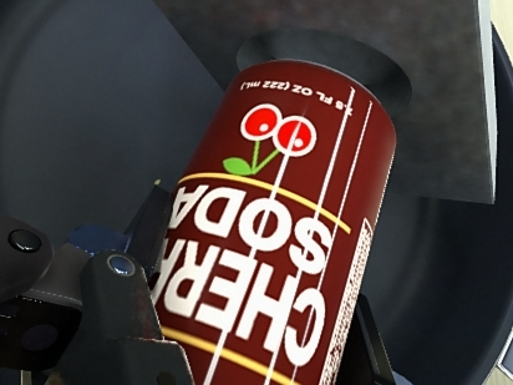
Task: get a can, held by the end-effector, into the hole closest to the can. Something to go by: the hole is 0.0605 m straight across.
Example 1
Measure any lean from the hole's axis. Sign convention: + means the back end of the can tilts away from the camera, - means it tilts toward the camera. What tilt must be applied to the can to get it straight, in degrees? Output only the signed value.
+6
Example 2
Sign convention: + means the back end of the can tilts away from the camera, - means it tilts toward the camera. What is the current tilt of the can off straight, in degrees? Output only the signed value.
-6
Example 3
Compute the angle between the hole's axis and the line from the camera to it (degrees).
61 degrees
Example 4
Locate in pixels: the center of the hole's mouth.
[323, 81]
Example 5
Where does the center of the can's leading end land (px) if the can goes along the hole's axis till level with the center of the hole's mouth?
[321, 84]
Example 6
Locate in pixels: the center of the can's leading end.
[315, 107]
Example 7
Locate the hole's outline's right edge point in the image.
[409, 102]
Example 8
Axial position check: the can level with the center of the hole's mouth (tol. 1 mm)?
No
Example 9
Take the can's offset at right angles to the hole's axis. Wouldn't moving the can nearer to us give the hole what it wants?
Yes
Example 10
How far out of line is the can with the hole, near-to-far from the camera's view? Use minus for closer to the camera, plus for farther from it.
+3 mm
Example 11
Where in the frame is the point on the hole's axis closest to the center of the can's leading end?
[317, 104]
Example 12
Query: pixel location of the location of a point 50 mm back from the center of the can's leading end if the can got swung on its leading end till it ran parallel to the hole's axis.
[277, 263]
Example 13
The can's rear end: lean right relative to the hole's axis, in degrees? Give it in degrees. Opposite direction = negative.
-6
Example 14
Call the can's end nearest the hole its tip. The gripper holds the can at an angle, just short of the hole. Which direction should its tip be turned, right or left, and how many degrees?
Left, 6 degrees
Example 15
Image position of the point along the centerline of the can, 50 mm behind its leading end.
[259, 252]
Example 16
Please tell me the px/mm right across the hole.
2.9
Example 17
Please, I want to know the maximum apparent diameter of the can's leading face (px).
155 px
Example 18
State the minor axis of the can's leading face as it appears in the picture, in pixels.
82 px
